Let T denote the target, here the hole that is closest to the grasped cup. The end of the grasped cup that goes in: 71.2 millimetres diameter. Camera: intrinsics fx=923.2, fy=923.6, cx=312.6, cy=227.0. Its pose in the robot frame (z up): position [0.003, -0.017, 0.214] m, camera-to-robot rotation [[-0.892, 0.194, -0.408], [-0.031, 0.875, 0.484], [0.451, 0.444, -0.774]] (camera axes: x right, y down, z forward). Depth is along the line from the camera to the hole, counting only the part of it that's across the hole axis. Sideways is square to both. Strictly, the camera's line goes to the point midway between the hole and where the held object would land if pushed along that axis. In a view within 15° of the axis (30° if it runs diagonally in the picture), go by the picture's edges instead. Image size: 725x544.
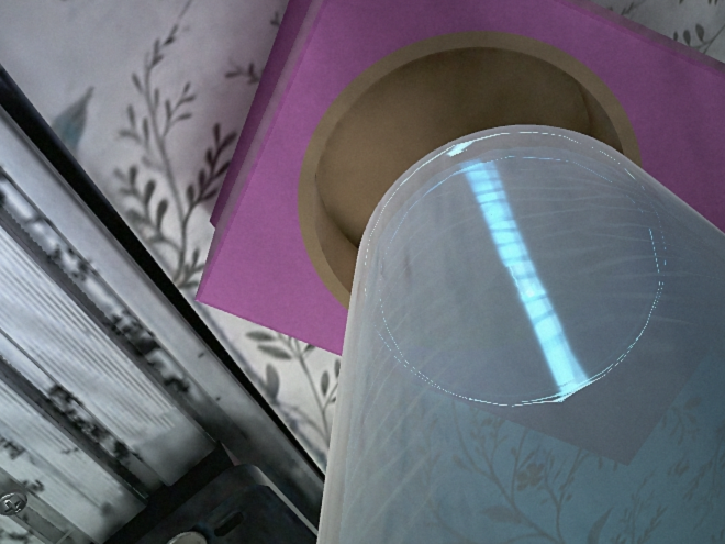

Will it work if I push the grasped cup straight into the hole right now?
Not yet. Shift the grasped cup 3 mm left and 8 mm towards the camera. Then guide it straight in.
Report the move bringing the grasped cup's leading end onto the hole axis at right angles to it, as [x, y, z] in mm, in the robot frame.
[5.3, -5.8, -3.5]
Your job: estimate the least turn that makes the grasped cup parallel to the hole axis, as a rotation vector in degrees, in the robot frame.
[-1, -1, 0]
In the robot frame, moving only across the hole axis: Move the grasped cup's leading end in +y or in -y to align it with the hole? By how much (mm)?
6 mm -y
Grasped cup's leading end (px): [513, 275]
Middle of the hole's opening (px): [468, 202]
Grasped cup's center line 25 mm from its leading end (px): [535, 332]
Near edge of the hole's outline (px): [412, 60]
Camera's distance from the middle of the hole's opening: 22.0 cm
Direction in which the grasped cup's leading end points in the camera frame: [0.03, -0.38, 0.92]
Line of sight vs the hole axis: 23 degrees
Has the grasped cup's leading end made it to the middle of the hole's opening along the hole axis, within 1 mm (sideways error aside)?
No
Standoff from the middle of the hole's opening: 26 mm
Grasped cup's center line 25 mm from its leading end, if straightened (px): [537, 334]
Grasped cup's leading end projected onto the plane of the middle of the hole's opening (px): [493, 226]
